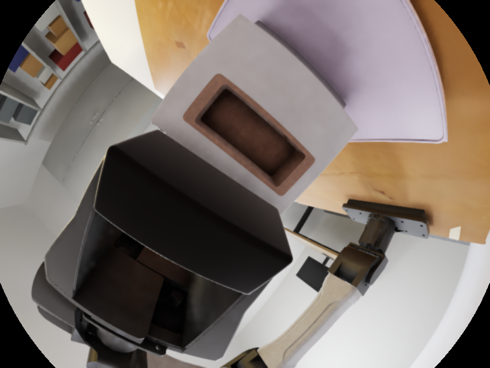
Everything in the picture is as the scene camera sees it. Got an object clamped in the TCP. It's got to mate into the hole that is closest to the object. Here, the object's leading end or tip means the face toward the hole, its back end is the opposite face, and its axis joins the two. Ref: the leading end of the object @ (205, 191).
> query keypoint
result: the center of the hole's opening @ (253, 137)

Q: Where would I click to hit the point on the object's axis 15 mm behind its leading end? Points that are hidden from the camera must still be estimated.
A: (195, 215)
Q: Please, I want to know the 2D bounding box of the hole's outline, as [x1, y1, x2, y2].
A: [193, 82, 306, 188]
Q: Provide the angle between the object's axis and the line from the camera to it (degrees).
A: 28
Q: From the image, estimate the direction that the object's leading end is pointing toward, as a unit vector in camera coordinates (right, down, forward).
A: [-0.01, -0.40, 0.92]
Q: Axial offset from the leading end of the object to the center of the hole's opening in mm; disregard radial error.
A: Unclear from nearly end-on: roughly 23 to 34 mm. A side view would help.
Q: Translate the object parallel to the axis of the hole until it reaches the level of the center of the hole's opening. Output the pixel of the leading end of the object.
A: (213, 168)
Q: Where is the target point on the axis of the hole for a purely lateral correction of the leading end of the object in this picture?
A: (261, 149)
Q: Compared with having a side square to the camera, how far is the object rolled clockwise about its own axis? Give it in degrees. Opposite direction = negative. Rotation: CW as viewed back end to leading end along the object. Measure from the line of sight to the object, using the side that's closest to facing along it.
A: +10
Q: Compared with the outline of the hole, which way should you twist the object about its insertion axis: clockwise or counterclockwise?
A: Twist it clockwise.
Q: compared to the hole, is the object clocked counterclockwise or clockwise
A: counterclockwise
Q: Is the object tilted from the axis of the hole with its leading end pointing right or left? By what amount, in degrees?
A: 3 degrees right
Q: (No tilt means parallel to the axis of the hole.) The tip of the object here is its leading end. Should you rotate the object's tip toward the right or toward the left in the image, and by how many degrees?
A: Toward the left, 3°
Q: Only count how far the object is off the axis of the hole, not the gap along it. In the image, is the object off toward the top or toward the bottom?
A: Bottom
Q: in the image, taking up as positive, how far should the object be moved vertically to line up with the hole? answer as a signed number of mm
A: +14.2 mm
